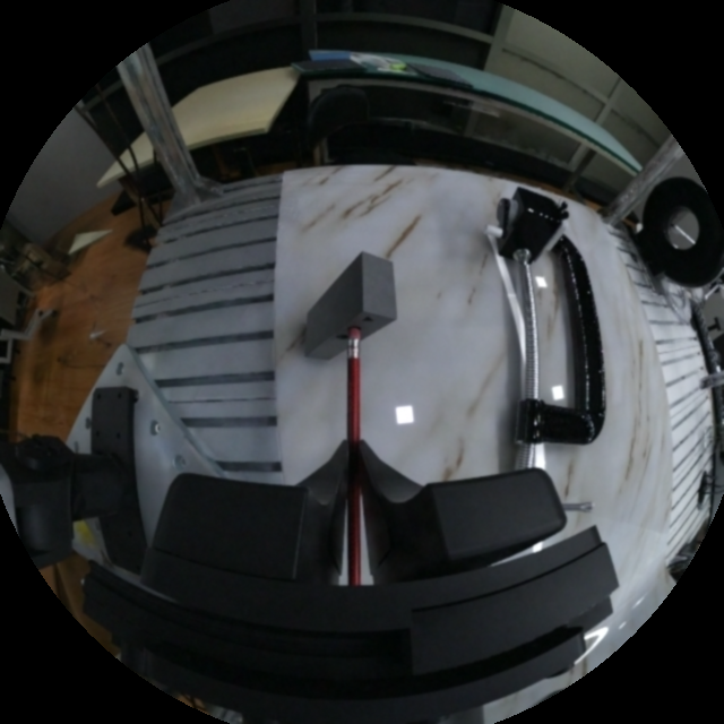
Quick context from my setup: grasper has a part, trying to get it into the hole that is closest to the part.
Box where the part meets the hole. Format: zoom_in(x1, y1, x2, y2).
zoom_in(310, 290, 430, 410)
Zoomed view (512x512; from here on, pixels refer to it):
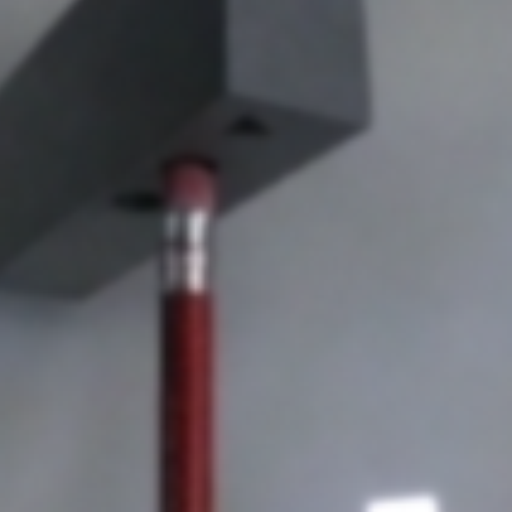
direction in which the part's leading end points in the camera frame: [-0.01, -0.94, 0.33]
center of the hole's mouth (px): (188, 167)
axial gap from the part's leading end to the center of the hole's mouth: 0.9 mm

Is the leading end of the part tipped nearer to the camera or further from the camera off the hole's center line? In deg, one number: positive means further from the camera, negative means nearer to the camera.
4
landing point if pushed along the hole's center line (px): (187, 167)

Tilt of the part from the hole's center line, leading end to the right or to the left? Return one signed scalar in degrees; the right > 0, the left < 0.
1
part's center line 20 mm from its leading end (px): (186, 302)
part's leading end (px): (187, 173)

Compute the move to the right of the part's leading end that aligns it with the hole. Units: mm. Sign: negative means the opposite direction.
0.2

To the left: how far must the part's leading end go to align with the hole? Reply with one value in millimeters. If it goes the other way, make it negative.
-0.2
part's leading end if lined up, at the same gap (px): (188, 173)
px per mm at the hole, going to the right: 6.9
